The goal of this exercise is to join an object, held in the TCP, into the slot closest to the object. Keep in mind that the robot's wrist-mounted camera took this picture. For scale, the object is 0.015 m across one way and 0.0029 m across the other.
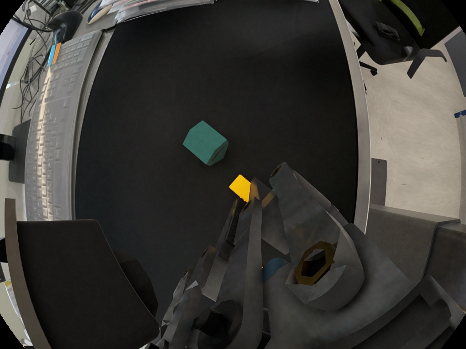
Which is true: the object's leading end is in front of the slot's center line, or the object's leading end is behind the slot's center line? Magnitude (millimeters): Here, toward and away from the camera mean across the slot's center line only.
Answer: Unclear from this view: probably between 3 mm in front and 13 mm behind. I'd look again from closer, or from another side.
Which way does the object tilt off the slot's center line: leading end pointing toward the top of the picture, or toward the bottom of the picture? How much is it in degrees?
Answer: 0°
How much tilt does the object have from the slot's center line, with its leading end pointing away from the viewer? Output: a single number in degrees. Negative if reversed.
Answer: 3
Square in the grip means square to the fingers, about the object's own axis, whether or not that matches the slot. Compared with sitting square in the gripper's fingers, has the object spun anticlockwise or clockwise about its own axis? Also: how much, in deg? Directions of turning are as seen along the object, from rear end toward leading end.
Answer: Hard to tell from this view: probably between 32° clockwise and 5° clockwise. A closer look or another angle would help.
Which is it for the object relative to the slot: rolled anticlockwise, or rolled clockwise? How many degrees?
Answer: Unclear from this view: somewhere between 23° clockwise and 5° anticlockwise. I'd look again from closer, or from another side.
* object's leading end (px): (234, 180)
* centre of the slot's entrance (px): (218, 153)
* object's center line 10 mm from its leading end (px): (243, 187)
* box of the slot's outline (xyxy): [212, 146, 224, 160]
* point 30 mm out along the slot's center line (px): (244, 175)
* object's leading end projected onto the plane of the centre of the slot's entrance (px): (212, 161)
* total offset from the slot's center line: 9 mm
